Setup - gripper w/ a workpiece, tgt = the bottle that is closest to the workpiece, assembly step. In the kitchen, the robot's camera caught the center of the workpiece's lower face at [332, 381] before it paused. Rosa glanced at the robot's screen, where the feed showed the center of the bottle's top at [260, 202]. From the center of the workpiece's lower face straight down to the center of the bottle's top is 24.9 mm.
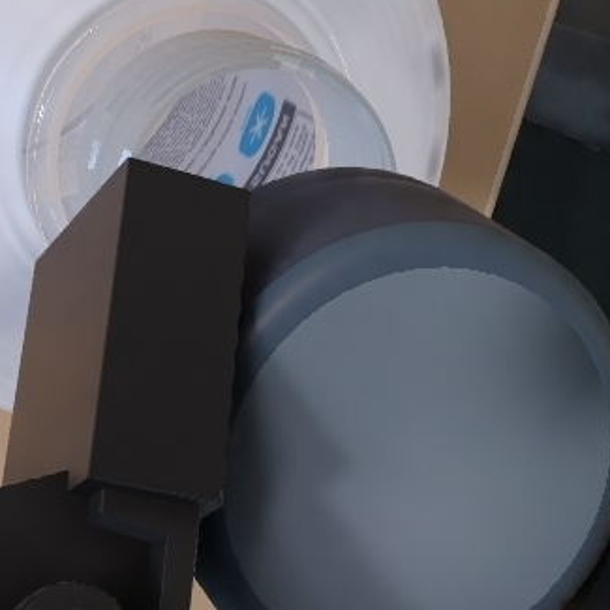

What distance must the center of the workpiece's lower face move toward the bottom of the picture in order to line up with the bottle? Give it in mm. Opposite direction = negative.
-7
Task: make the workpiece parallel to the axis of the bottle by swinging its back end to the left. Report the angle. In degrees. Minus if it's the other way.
-0.8
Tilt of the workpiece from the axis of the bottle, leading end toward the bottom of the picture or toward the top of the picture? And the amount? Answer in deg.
Down, 0.8 degrees
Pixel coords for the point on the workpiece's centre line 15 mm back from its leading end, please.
[408, 453]
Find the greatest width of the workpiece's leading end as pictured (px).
441 px
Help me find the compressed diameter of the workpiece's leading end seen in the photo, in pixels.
396 px
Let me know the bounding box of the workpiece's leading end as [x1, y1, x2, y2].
[115, 166, 533, 586]
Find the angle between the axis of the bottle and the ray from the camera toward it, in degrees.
21.4 degrees
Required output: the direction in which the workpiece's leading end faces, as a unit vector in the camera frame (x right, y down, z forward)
[-0.30, -0.21, 0.93]
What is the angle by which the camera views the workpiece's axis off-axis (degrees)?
25.7 degrees
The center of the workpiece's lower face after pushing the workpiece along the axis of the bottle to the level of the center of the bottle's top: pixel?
[233, 286]
